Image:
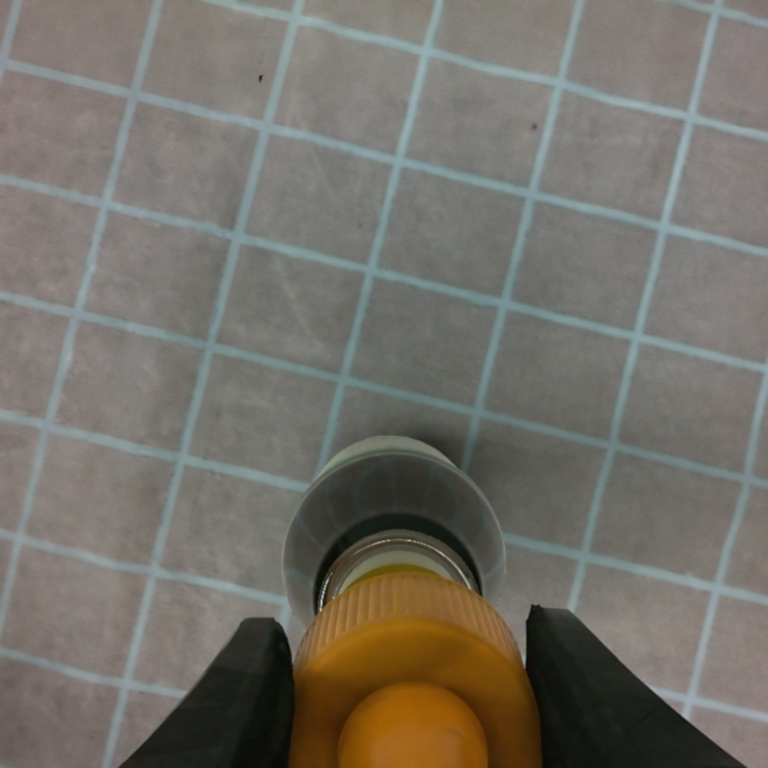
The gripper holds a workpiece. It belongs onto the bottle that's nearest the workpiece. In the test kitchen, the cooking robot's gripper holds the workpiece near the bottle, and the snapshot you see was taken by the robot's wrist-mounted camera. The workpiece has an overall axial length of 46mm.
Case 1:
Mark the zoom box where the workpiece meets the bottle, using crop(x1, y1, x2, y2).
crop(120, 358, 530, 768)
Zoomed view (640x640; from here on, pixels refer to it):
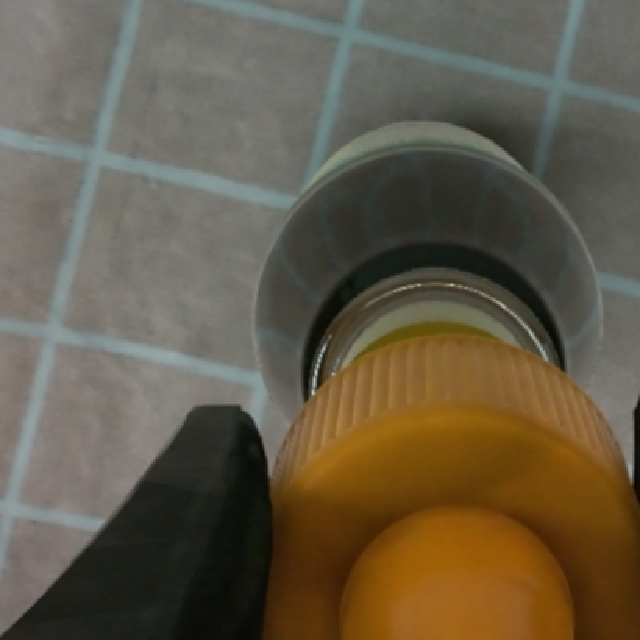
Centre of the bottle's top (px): [438, 436]
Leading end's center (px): [449, 512]
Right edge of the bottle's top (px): [554, 425]
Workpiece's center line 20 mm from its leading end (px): [459, 622]
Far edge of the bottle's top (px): [449, 553]
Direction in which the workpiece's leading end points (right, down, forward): [-0.01, -0.04, 1.00]
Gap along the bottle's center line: 32.6 mm
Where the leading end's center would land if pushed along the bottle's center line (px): [439, 413]

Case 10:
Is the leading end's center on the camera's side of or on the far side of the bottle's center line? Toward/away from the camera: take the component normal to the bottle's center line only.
Camera's side

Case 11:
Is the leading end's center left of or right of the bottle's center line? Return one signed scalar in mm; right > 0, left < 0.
0.4

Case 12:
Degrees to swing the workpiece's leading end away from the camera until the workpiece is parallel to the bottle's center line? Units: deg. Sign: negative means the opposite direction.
3
